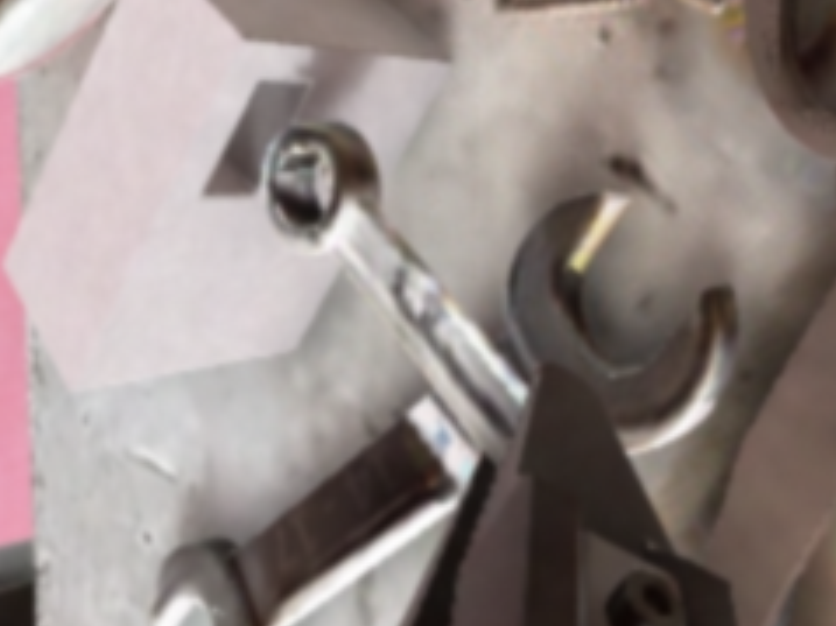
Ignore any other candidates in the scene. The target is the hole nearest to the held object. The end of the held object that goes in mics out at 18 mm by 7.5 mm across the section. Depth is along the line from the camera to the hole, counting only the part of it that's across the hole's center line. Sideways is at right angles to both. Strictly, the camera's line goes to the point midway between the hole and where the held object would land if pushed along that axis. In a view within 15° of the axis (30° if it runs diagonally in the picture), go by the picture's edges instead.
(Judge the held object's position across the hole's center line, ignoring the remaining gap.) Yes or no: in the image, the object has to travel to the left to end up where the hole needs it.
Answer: Yes
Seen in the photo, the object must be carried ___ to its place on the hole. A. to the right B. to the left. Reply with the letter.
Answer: B
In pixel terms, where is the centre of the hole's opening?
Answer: [256, 139]
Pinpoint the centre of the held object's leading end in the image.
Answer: [287, 145]
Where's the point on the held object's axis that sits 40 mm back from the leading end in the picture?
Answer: [454, 347]
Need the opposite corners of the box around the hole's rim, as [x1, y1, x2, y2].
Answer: [201, 80, 310, 195]
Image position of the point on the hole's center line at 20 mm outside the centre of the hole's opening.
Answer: [329, 226]
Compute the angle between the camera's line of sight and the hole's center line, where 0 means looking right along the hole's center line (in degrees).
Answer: 51°
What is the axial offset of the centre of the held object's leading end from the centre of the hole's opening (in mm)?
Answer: 4.2 mm
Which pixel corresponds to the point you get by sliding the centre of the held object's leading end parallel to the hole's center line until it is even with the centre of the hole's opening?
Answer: [273, 129]
